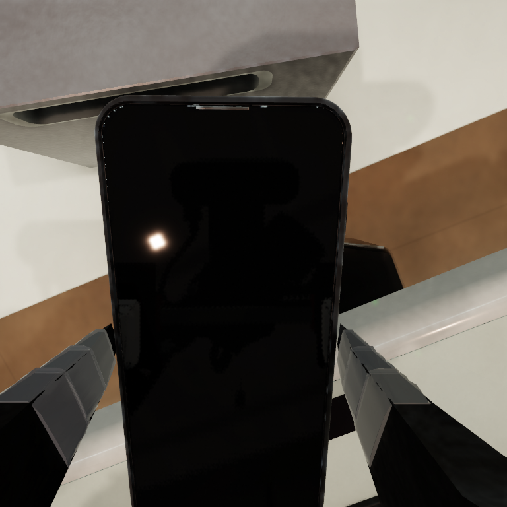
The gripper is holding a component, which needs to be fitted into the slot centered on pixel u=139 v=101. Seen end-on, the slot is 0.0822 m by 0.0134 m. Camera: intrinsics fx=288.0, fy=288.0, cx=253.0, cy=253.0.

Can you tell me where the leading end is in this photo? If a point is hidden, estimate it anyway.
[224, 98]

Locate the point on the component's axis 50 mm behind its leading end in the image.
[225, 254]

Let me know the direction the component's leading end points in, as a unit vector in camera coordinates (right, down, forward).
[0.01, -0.98, -0.20]

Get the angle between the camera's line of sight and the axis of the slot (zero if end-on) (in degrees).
69°

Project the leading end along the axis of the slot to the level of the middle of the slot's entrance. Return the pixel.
[220, 76]

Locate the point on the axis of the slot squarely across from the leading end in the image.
[143, 121]

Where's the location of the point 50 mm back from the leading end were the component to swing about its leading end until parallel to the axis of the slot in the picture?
[248, 254]

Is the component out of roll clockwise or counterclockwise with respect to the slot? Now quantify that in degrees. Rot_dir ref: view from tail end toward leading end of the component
0°

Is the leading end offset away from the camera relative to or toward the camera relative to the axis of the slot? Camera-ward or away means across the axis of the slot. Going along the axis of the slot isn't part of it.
toward

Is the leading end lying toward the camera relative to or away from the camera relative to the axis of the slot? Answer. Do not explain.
toward

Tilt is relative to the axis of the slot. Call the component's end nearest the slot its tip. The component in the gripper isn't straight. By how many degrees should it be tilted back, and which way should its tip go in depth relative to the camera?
5°, tip away from the camera

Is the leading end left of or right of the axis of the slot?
right

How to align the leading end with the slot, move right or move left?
left

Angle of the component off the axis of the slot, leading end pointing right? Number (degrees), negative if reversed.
8

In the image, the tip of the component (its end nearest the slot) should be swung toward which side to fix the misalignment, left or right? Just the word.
left
